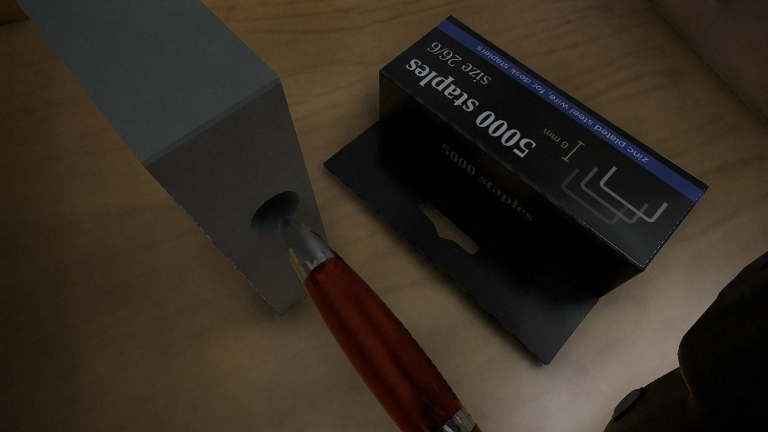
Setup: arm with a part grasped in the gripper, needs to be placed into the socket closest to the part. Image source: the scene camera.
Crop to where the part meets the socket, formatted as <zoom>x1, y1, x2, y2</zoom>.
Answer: <zoom>200, 180, 430, 410</zoom>
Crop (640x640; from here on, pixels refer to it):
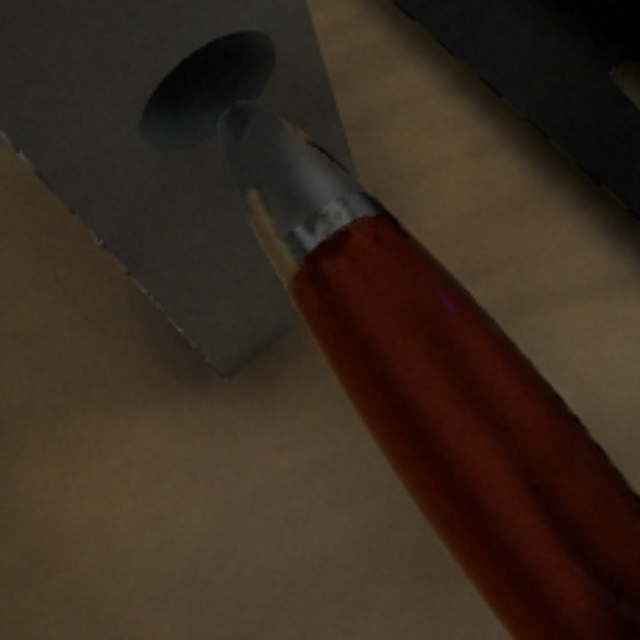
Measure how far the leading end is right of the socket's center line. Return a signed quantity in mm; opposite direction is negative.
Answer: 0
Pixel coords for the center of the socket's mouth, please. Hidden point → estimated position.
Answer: (210, 92)
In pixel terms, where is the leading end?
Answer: (235, 113)
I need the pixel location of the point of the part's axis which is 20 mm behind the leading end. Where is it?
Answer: (379, 304)
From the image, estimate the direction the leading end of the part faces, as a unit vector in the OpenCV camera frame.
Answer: [-0.62, -0.72, 0.33]
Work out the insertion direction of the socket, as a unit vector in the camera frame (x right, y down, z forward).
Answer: [-0.67, -0.67, 0.33]
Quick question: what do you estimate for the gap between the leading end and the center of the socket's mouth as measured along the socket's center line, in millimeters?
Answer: 3
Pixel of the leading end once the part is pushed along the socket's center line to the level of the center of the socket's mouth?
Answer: (215, 91)
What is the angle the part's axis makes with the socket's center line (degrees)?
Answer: 4
